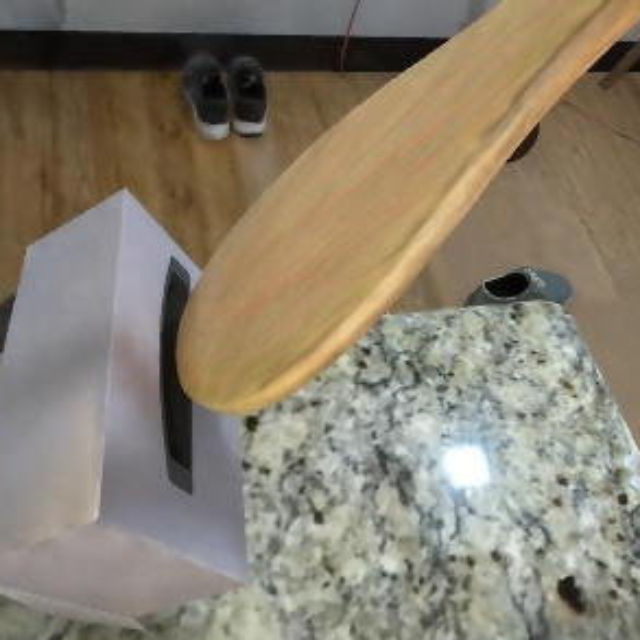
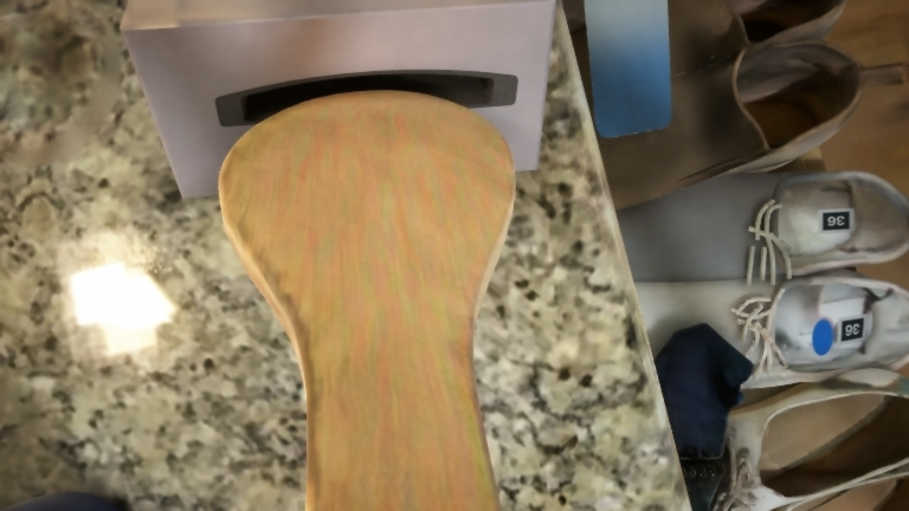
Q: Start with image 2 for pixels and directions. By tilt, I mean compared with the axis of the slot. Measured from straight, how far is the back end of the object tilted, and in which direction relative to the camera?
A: 16°, toward the camera
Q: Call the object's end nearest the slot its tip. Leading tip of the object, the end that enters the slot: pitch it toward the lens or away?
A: Toward the lens
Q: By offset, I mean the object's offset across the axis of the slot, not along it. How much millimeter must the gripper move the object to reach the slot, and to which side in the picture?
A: 1.9 mm to the right
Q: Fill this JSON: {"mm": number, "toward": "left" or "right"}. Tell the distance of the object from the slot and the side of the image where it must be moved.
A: {"mm": 1.9, "toward": "right"}
